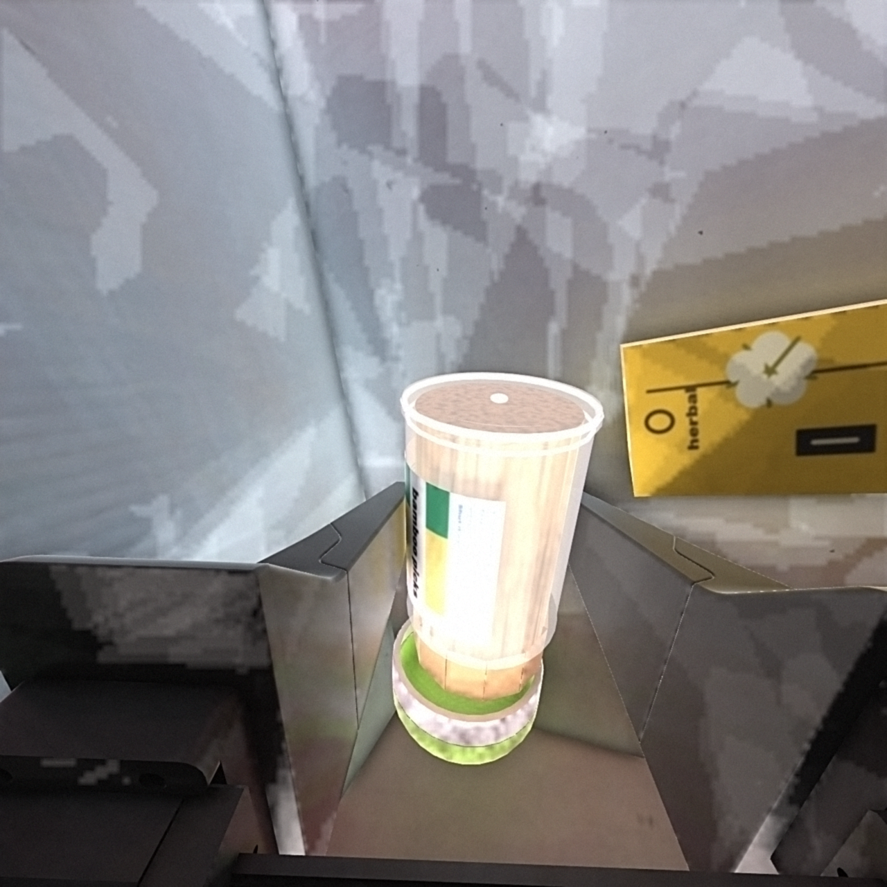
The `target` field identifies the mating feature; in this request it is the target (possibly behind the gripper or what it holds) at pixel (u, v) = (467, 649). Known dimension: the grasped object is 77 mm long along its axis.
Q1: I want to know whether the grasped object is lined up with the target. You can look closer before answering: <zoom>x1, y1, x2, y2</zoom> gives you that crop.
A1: <zoom>260, 360, 750, 850</zoom>
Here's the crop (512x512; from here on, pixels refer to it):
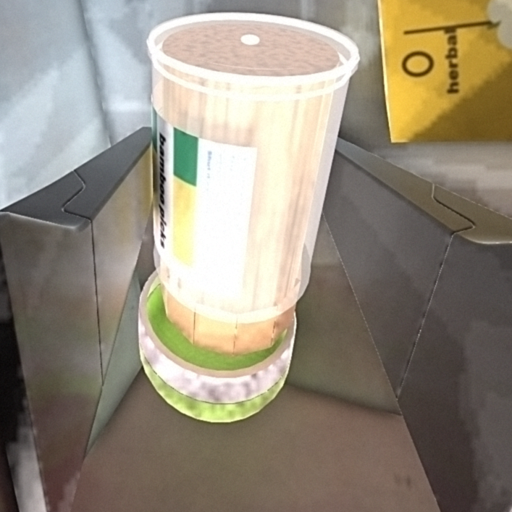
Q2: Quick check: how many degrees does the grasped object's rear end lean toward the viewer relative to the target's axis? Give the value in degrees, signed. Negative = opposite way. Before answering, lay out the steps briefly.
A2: If it were straight, the grasped object would be seen about 46° from end-on
It's seen about 39° from end-on
Its rear end leans 46 - 39 = 7° toward the viewer, so its leading end points away from the viewer
Answer: 7
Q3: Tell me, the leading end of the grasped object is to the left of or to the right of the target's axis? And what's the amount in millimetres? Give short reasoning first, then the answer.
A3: Leading end at [227, 287], target at [217, 302]
Gap along the axis ≈ 3.0 mm
Pushed straight in, it lands at [226, 295]
Its miss has a component of 9.0 px to the right
Scale that way ≈ 3.43 px/mm
Offset = 9.0 / 3.43 = 2.6 mm
Answer: right, 2.6 mm
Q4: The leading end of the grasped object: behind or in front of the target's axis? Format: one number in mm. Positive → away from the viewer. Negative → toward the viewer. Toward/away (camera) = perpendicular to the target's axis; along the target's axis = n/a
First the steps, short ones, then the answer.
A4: Leading end at [227, 287], target at [217, 302]
Gap along the axis ≈ 3.0 mm
Pushed straight in, it lands at [226, 295]
Its miss has a component of 7.9 px away from the viewer
Scale that way ≈ 2.71 px/mm
Offset = 7.9 / 2.71 = 2.9 mm
Answer: 2.9
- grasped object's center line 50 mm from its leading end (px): [240, 143]
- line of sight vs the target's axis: 45°
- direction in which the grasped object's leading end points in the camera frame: [-0.03, 0.91, 0.41]
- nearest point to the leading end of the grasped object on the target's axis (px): [217, 293]
